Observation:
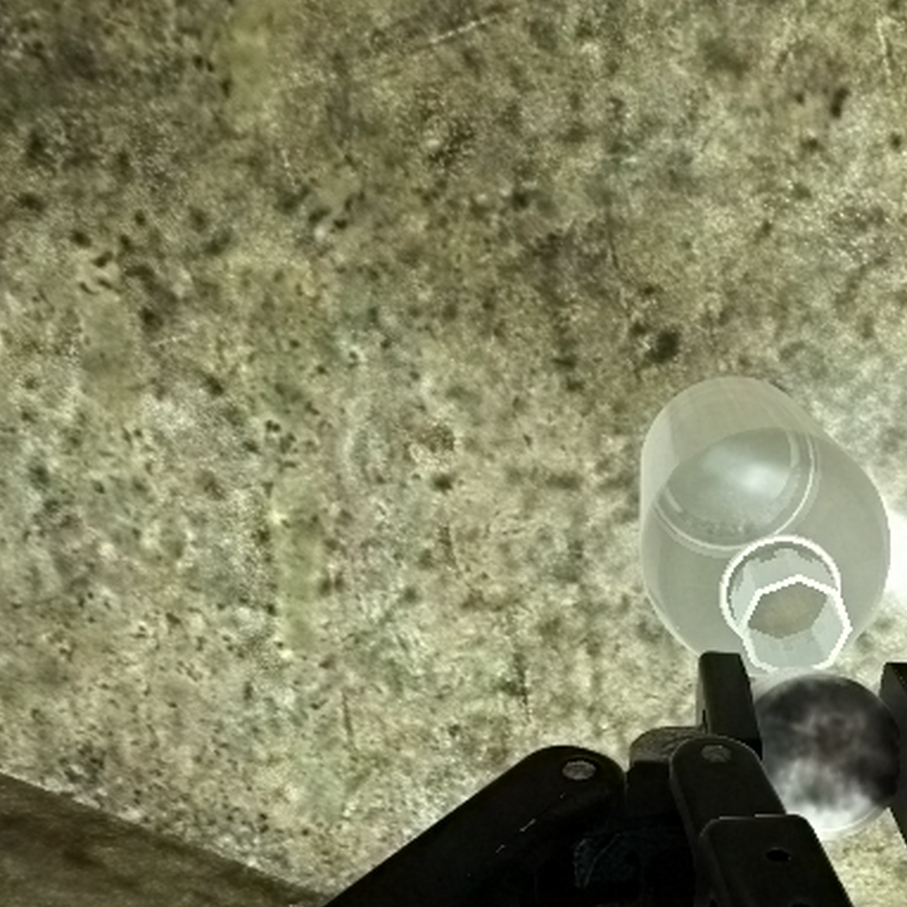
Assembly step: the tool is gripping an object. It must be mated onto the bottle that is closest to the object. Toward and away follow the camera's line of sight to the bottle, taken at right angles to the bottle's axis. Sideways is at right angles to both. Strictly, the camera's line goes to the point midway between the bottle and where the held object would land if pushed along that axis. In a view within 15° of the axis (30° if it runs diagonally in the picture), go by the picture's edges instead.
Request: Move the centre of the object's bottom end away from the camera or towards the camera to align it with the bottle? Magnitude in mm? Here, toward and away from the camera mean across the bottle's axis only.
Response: 12.8 mm towards
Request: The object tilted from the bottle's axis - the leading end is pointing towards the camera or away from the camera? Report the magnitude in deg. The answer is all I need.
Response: 19.2 deg away
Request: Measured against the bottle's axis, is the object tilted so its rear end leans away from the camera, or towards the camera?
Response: Towards
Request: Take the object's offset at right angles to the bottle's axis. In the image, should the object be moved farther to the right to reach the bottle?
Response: Yes
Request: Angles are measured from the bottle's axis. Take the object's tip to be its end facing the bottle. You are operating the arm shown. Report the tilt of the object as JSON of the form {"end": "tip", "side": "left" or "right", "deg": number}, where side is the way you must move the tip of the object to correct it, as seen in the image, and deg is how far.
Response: {"end": "tip", "side": "right", "deg": 7.9}
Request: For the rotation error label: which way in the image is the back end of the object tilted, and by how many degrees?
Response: Right, 7.9°
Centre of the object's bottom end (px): (799, 741)
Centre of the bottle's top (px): (794, 628)
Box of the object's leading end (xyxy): [723, 666, 874, 816]
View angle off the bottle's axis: 23.0 deg
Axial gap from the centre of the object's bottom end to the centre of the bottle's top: 22.1 mm
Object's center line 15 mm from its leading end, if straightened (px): (812, 782)
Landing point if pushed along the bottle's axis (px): (783, 692)
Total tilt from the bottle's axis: 20.7 deg
